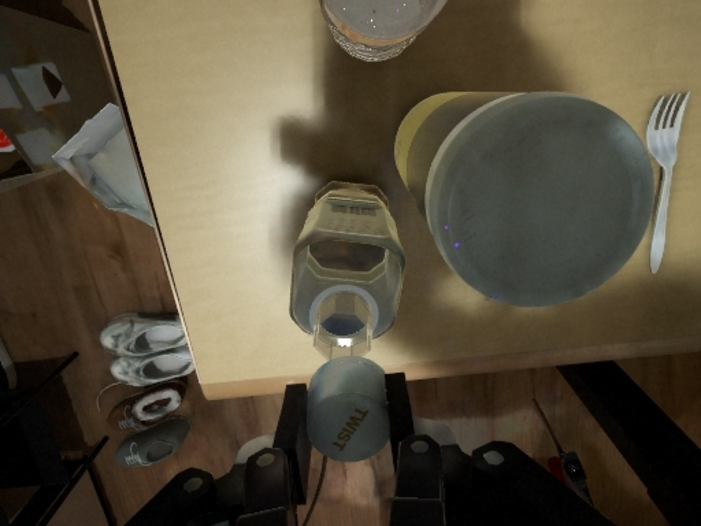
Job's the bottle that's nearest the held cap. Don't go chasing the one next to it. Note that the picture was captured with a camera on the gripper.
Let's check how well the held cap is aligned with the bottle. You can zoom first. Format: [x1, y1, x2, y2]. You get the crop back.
[230, 260, 450, 480]
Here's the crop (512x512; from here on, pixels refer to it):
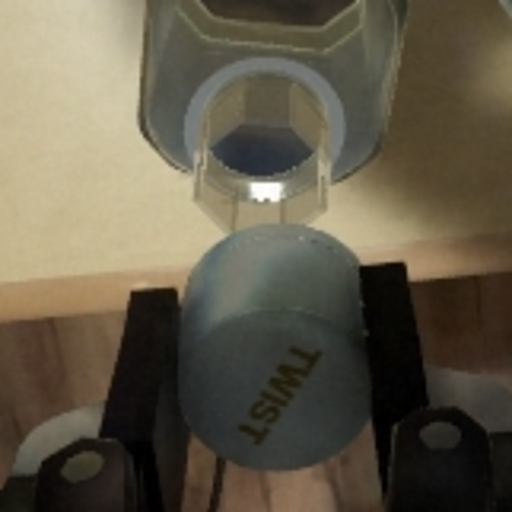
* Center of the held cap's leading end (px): (277, 308)
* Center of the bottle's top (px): (261, 181)
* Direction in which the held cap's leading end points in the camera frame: [0.01, -0.32, 0.95]
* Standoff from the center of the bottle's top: 23.4 mm
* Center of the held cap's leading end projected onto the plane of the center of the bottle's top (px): (279, 232)
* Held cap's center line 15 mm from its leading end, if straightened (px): (276, 367)
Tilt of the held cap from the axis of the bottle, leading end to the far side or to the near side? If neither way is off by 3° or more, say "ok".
ok
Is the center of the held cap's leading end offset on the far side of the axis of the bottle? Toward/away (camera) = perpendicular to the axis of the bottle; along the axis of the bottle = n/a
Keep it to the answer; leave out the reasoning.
Yes
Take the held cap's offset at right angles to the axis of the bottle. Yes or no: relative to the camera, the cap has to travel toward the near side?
Yes
